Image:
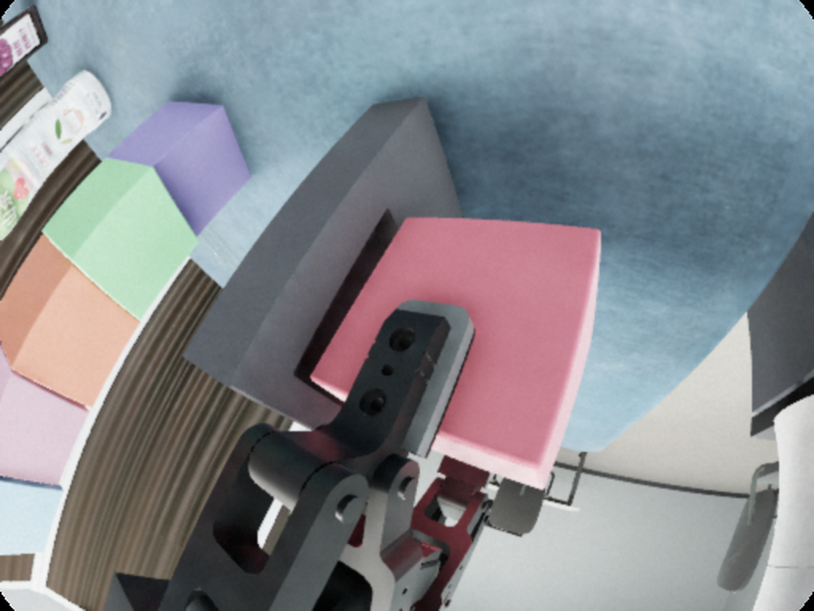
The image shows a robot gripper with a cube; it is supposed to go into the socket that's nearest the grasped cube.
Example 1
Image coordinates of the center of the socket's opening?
(384, 332)
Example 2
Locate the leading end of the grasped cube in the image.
(401, 338)
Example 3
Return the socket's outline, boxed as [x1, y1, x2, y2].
[292, 207, 437, 432]
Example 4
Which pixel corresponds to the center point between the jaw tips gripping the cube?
(472, 368)
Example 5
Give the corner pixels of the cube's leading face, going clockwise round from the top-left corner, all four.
(405, 216), (455, 314), (398, 435), (307, 377)
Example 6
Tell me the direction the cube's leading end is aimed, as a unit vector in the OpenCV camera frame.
[-0.82, -0.18, 0.54]
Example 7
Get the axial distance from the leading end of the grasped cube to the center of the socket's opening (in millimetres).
5
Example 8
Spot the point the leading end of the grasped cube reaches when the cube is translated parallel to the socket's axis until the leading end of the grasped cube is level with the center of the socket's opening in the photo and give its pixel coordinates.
(390, 335)
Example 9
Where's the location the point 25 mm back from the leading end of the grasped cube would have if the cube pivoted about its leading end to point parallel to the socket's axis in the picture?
(457, 351)
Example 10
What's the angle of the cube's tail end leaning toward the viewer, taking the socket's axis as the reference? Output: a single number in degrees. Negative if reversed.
+4
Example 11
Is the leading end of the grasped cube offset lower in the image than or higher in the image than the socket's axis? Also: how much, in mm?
1 mm lower
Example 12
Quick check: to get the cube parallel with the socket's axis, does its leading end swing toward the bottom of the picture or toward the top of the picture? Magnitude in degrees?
2° down
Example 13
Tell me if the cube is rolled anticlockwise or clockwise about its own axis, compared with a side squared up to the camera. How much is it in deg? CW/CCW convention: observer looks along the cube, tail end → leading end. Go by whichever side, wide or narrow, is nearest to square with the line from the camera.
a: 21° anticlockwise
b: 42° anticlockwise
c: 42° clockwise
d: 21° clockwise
d
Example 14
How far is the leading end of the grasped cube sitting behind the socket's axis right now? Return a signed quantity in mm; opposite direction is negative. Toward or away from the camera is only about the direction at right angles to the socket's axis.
+5
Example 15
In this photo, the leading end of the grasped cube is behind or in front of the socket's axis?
Behind
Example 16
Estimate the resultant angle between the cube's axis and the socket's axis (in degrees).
5
